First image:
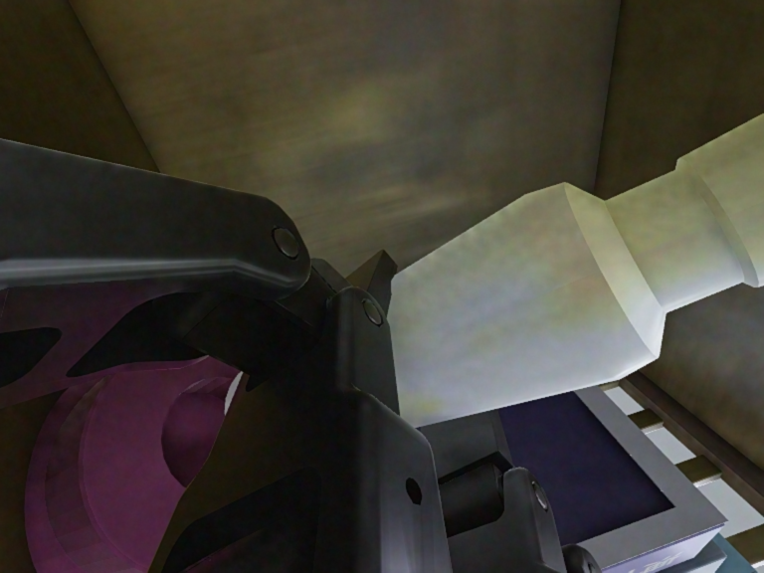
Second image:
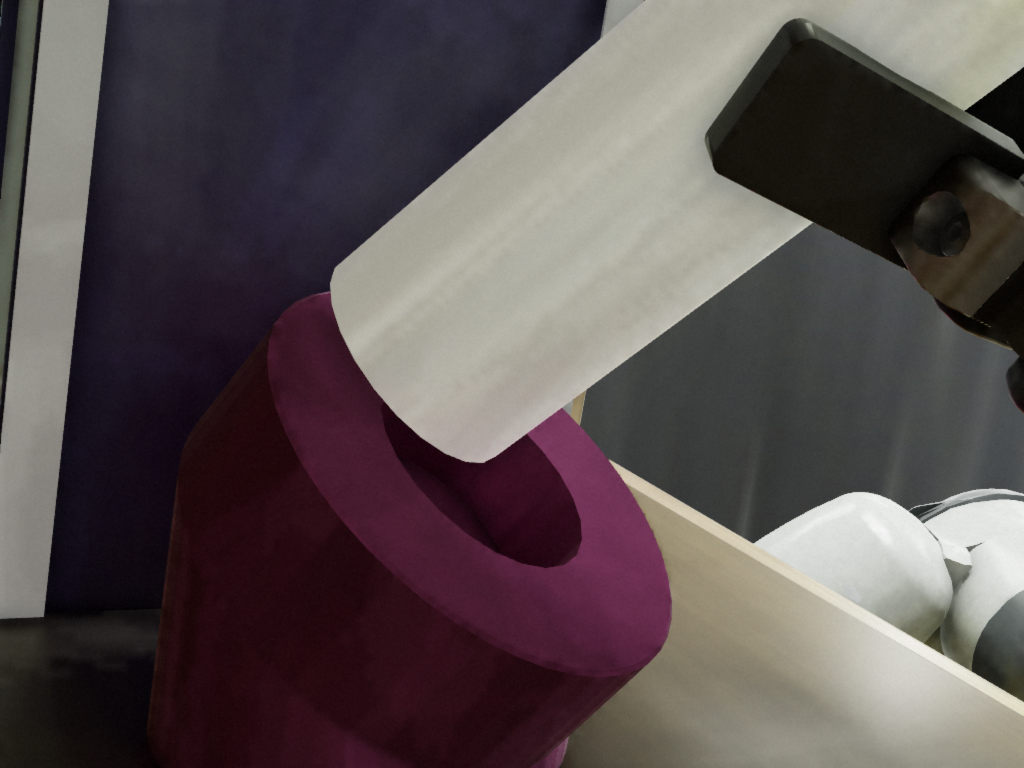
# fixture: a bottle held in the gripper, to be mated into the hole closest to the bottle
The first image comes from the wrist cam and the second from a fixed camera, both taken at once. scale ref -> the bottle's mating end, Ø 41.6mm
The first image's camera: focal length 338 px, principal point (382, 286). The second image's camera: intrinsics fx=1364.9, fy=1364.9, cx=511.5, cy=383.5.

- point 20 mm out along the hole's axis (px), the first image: (256, 416)
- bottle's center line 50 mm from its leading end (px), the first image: (350, 376)
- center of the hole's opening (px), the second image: (484, 466)
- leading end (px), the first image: (274, 406)
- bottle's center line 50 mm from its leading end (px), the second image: (649, 175)
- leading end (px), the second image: (418, 359)
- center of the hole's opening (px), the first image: (223, 431)
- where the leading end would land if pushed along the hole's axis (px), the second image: (396, 384)
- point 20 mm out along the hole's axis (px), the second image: (558, 386)
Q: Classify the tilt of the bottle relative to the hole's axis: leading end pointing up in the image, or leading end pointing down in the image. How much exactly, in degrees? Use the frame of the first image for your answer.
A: up, 2 degrees
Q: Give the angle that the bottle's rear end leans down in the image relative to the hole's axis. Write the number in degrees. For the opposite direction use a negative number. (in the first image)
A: +2
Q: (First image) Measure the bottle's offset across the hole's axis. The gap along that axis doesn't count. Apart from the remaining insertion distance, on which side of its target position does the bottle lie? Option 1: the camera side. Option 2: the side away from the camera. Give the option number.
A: 2
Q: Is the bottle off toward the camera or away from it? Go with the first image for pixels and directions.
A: away
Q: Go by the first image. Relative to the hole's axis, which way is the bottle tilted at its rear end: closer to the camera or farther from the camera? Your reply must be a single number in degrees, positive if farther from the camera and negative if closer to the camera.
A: -10
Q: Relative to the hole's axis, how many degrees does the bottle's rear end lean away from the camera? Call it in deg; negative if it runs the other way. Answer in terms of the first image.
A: -10
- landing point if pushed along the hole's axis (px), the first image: (265, 411)
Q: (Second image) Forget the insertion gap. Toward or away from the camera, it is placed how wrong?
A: Too far away from the camera
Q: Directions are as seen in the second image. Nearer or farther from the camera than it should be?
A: farther
